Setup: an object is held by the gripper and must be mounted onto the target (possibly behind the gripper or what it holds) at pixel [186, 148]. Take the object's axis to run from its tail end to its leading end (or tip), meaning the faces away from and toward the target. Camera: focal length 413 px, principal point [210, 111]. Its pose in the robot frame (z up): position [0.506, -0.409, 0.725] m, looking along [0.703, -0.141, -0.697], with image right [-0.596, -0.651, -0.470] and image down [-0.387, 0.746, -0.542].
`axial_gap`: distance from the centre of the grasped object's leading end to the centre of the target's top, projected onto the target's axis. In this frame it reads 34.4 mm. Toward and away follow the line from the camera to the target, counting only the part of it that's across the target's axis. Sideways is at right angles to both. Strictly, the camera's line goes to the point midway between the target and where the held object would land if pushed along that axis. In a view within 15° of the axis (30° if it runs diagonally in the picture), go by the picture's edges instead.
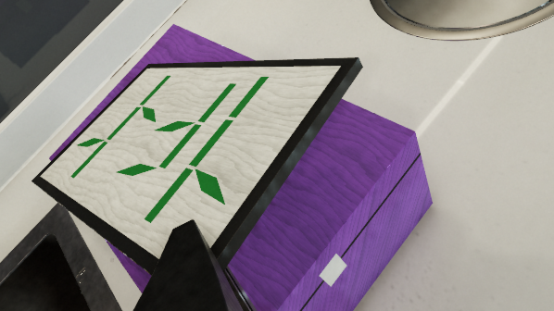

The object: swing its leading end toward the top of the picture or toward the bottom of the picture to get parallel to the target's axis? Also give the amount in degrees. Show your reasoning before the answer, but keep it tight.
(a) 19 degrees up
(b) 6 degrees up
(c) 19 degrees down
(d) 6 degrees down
Leading end at [165, 139]
10 mm back along its center line: [155, 127]
If it were straight, that would be at [156, 130]
The difference has a component of 2.0 px toward the top of the picture
At about 1.8 px/mm, that's 2.0 / 1.8 = 1.1 mm
Its tail end leans asin(1.1 / 10) = 6° that way, so its leading end points toward the bottom of the picture
Final answer: b

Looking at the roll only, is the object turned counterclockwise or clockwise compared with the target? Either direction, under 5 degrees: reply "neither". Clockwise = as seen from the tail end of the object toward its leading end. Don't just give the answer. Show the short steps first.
Across its leading end, its midline runs from [89, 226] to [228, 68]
Matched to the target, that would run from [81, 217] to [241, 69]
So it's rolled about 12° counterclockwise
Final answer: Counterclockwise

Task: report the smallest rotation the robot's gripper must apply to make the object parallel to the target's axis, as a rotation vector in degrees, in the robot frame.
[-7, -15, 0]

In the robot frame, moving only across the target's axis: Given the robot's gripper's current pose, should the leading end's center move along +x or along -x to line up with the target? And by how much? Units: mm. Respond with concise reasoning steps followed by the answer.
Move toward the bottom of the picture ≈ -4.6 mm, along [0.04, 1.00, 0.00]
Move to the far side ≈ 17.0 mm, along [1.00, -0.04, 0.00]
x: -4.6 × 0.04 + 17.0 × 1.0 = 16.8 mm
Final answer: 16.8 mm +x

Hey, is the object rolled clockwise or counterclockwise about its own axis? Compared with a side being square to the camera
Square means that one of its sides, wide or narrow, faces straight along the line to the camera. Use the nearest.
Counterclockwise

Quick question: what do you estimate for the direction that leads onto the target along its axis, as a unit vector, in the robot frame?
[0.00, 0.00, -1.00]

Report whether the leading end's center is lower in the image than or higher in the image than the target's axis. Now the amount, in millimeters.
4.6 mm lower

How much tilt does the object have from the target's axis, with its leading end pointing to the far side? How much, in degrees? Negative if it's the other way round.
-15

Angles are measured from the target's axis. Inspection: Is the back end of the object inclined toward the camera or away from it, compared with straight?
The back end is inclined 15° away from the camera.

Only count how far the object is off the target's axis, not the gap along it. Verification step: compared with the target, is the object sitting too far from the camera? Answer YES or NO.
NO

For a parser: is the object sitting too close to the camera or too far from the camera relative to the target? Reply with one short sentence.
It is too close to the camera.

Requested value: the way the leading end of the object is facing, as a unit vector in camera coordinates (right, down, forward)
[0.52, 0.71, 0.47]

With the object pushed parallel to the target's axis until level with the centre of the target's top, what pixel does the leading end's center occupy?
[195, 166]
